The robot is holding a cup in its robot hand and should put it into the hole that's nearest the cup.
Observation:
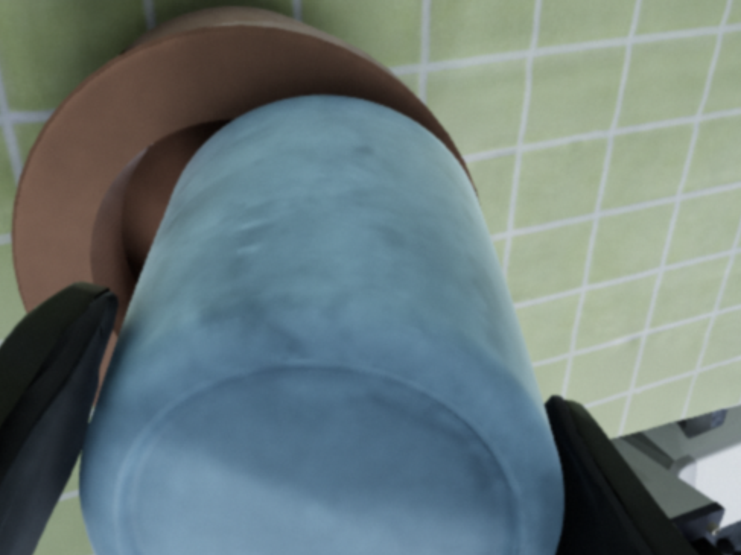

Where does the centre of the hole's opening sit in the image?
[243, 273]

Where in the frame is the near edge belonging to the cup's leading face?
[353, 95]

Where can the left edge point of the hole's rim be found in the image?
[90, 245]

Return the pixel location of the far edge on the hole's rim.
[222, 402]

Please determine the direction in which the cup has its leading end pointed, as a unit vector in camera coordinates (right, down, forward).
[0.07, -0.32, 0.95]

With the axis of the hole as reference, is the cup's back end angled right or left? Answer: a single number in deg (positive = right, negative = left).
0

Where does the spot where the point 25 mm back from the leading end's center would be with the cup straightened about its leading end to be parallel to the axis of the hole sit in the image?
[320, 300]

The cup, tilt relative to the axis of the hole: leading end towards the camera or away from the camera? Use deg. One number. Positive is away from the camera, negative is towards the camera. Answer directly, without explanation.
0

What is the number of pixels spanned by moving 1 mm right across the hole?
4.0

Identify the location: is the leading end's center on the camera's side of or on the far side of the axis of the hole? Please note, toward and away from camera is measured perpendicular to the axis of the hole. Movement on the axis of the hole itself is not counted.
camera's side

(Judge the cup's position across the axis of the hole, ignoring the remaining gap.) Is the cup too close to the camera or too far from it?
Too close

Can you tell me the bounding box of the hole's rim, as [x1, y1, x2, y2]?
[90, 119, 400, 404]

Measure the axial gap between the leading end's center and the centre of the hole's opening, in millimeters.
2.8

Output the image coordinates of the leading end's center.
[321, 252]

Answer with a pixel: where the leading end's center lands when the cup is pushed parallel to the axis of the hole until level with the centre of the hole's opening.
[321, 248]

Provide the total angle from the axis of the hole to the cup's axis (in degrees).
0
